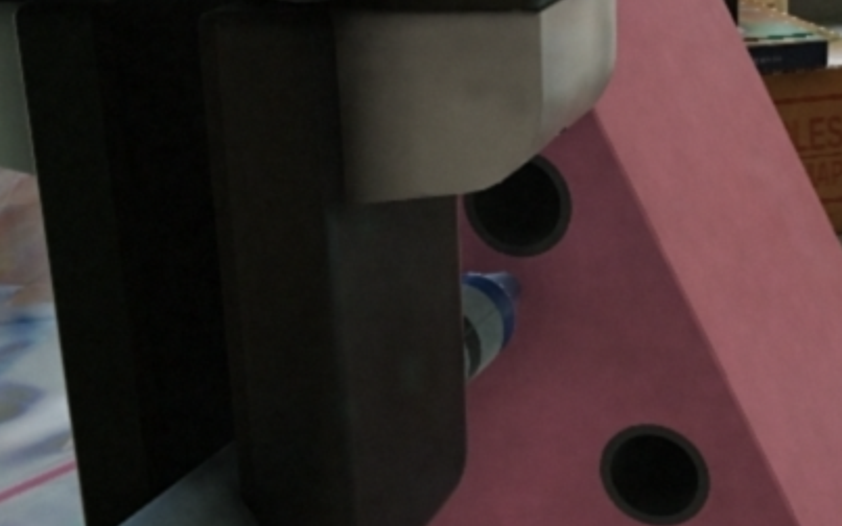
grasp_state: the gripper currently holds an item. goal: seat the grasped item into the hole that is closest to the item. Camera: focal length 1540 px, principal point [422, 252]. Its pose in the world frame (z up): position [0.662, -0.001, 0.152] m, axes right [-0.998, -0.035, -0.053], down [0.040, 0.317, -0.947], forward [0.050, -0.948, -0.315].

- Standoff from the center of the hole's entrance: 3.7 mm

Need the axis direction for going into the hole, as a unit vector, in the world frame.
[-0.35, -0.94, 0.00]

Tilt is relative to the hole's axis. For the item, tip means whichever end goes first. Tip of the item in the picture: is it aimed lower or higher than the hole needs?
lower
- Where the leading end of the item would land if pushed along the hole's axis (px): [521, 273]

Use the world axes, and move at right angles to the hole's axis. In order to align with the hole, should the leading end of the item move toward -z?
No
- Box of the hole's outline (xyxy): [473, 158, 560, 246]
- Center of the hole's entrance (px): [516, 202]
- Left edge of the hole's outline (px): [473, 197]

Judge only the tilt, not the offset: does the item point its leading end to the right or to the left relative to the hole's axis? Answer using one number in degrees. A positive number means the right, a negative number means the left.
0
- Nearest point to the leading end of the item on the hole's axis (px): [503, 213]

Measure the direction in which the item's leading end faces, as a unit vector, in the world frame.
[-0.34, -0.94, -0.06]

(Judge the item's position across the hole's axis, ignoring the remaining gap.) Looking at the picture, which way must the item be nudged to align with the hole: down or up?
Up
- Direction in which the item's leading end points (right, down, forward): [0.38, -0.26, 0.89]
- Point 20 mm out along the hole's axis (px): [438, 269]

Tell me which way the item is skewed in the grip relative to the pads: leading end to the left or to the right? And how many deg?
0 degrees
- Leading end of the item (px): [508, 286]
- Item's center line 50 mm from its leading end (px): [264, 492]
